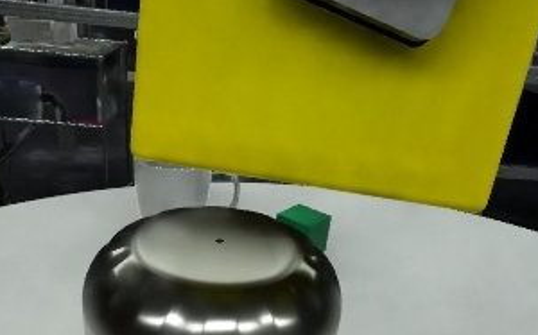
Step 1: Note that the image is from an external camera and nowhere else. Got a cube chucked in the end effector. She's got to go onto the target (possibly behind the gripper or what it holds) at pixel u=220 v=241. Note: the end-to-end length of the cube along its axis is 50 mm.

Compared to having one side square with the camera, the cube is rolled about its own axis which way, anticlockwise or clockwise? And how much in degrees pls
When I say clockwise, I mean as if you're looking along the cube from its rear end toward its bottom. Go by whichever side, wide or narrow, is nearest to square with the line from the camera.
Anticlockwise, 3 degrees
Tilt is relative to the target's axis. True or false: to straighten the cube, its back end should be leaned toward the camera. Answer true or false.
true
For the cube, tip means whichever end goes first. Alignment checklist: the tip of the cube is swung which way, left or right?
left
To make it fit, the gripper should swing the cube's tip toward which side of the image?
Right
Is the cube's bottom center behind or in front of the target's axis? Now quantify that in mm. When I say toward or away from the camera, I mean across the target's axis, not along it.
Behind, 16.0 mm
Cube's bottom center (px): [302, 159]
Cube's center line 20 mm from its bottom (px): [322, 42]
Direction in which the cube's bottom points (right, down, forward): [-0.15, 0.94, 0.31]
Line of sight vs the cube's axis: 82 degrees
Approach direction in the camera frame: [-0.11, 0.88, 0.46]
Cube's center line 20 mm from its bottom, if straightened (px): [319, 42]
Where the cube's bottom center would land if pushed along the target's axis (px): [295, 209]
